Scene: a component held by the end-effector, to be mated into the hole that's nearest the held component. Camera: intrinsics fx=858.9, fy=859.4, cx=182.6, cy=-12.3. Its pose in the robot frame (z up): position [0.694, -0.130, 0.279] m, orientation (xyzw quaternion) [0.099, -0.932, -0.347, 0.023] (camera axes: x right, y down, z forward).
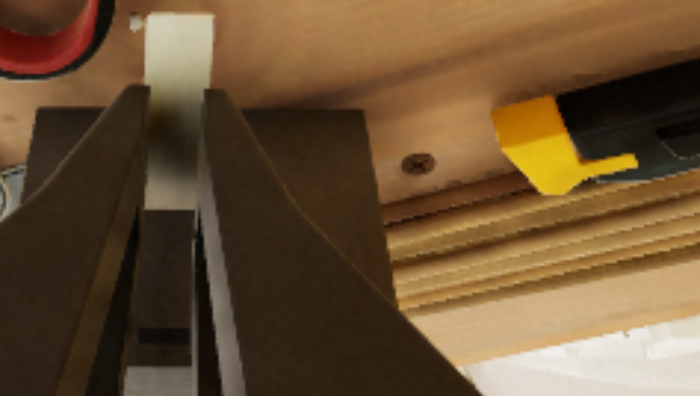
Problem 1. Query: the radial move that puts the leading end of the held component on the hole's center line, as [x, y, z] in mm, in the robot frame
[0.5, 0.1, 8.4]
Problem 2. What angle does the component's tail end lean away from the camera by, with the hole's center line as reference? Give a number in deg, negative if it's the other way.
15
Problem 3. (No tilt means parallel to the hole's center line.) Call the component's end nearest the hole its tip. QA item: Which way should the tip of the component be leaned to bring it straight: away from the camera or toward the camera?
The tip should be leaned 15° away from the camera.
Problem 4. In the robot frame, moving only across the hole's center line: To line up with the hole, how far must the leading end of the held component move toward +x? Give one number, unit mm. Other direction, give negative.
0.5
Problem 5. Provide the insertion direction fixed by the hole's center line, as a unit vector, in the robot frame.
[-0.22, 0.98, 0.00]
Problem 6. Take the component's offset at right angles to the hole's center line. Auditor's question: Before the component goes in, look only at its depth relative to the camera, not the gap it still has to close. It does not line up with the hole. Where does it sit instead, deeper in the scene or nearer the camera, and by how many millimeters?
Deeper in the scene, 8.4 mm
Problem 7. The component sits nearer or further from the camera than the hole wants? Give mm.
Further, 8.4 mm.
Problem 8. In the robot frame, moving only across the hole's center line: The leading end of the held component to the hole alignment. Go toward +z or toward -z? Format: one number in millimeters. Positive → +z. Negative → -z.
8.4
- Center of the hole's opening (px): x=168, y=336
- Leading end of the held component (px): x=170, y=207
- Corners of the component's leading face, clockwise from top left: x=139, y=201, x=201, y=204, x=201, y=212, x=138, y=209
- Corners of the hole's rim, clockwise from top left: x=136, y=327, x=201, y=328, x=201, y=344, x=135, y=343
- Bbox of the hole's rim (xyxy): [135, 327, 201, 344]
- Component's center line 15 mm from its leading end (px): x=174, y=116
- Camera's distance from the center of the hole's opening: 13.4 cm
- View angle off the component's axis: 50°
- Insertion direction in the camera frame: [0.02, 0.76, 0.65]
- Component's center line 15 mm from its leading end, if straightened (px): x=166, y=136
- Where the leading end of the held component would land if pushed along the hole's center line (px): x=174, y=283
